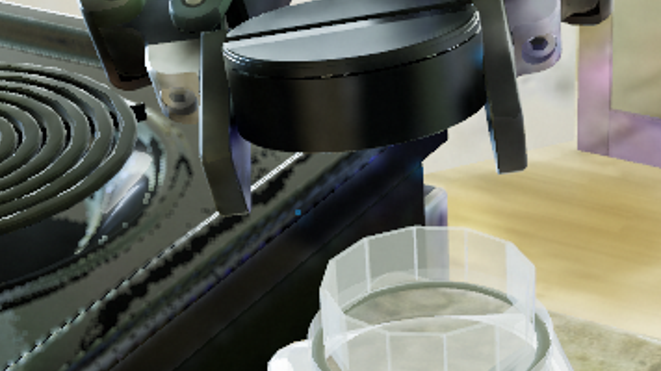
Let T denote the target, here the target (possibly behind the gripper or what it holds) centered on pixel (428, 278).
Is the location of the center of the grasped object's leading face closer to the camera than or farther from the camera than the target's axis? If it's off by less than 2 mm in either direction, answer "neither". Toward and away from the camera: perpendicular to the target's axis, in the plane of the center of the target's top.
farther
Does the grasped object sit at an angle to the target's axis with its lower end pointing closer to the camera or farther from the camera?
closer
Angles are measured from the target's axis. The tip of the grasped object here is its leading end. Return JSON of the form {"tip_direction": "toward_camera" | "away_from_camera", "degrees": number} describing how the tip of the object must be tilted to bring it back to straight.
{"tip_direction": "away_from_camera", "degrees": 7}
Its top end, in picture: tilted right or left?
left
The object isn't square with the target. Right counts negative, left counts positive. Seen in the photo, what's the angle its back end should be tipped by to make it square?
-5°
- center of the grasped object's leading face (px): (363, 109)
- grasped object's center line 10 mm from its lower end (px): (357, 65)
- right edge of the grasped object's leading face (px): (489, 92)
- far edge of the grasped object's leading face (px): (365, 73)
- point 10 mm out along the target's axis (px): (427, 239)
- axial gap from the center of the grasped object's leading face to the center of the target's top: 39 mm
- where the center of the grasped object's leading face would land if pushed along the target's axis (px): (373, 263)
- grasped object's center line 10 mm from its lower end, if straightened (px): (361, 67)
